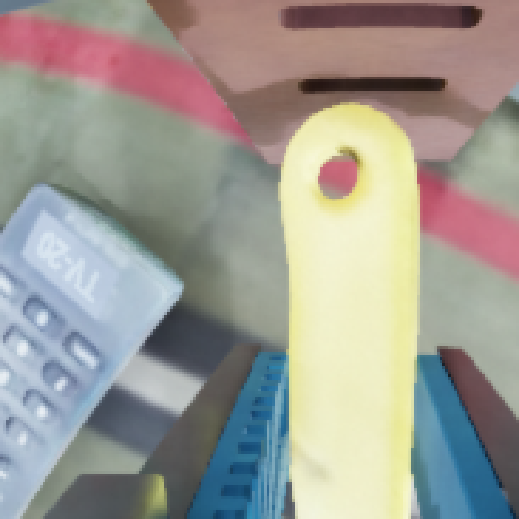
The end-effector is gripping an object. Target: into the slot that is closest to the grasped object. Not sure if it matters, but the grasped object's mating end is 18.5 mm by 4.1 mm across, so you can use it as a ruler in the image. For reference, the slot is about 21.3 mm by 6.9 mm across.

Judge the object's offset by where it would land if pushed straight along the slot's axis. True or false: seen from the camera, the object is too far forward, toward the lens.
True
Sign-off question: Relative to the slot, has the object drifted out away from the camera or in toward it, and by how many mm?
In toward the camera, 8 mm
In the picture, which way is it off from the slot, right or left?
left
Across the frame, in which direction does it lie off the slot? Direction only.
left
